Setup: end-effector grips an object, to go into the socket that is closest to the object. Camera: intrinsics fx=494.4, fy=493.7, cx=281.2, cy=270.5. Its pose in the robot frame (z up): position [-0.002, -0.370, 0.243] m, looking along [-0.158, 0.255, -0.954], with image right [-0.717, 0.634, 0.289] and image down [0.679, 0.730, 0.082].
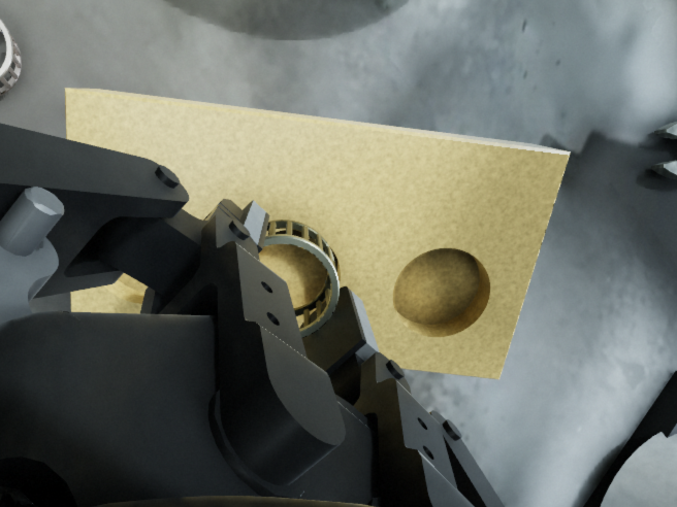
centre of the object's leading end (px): (283, 269)
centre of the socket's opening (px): (291, 276)
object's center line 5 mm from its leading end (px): (282, 274)
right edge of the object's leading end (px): (334, 269)
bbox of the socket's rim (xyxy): [243, 229, 340, 320]
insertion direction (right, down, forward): [0.01, -0.34, 0.94]
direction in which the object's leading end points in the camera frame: [0.03, -0.36, 0.93]
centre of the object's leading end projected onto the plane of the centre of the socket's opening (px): (283, 253)
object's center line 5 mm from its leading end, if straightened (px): (283, 274)
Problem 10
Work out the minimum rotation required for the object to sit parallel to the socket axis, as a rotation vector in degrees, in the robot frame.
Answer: [0, -1, 0]
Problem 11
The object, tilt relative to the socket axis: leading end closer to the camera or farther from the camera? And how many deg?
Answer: closer, 1°
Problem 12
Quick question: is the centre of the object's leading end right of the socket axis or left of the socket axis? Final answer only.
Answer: left
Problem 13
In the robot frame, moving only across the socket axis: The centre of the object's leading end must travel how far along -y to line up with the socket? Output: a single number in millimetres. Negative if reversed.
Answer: -8.6
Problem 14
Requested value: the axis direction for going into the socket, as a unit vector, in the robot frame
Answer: [-0.39, 0.00, -0.92]
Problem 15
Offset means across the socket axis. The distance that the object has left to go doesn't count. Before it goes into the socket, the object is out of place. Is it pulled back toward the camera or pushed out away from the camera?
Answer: Pulled back
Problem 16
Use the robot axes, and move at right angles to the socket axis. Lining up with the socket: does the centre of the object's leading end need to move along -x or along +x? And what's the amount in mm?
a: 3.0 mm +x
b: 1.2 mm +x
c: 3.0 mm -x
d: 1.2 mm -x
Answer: a
